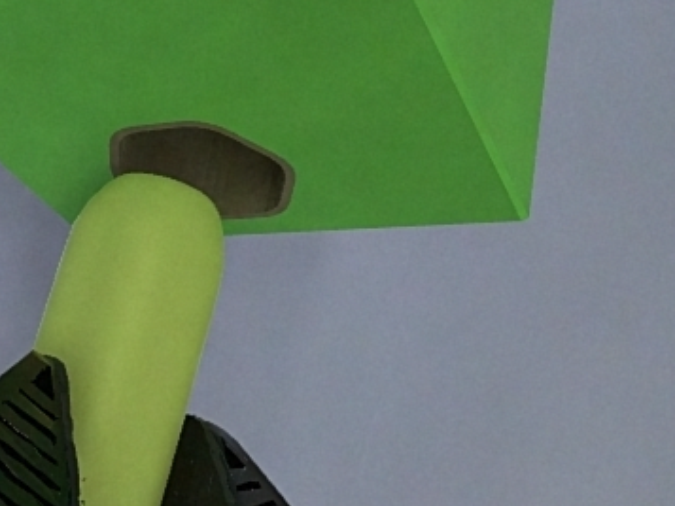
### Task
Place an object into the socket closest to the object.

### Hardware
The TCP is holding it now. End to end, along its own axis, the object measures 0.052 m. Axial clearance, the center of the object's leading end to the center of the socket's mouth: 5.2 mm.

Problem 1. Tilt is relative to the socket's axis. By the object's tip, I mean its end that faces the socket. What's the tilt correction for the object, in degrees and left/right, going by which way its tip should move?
3° left
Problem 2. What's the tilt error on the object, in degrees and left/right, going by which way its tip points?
3° right
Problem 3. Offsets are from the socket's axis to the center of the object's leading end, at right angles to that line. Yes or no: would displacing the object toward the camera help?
No
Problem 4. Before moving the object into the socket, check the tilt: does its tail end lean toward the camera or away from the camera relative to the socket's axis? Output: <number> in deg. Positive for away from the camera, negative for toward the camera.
6
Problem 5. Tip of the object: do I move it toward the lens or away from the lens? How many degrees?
Away from the lens, 6°
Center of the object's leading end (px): (165, 194)
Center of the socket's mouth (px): (200, 174)
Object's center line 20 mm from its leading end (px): (121, 342)
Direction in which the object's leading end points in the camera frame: [0.27, -0.93, 0.24]
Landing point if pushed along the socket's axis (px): (173, 159)
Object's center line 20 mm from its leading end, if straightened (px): (131, 340)
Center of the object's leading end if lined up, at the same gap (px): (192, 209)
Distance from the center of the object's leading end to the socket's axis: 0.0045 m
